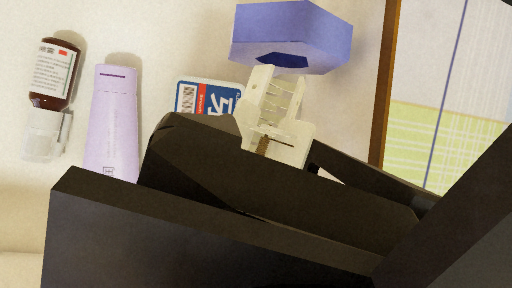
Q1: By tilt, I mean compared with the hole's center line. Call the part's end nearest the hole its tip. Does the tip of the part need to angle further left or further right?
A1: Further left
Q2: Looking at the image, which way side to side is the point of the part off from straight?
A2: Right
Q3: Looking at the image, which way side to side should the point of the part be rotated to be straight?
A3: Left
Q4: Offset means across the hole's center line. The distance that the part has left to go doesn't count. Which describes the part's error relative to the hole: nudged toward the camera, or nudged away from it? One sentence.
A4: It's nudged toward the camera.
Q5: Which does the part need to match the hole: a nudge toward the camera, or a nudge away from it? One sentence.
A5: It needs a nudge away from the camera.
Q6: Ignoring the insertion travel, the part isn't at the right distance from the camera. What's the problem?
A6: It's too close to the camera.
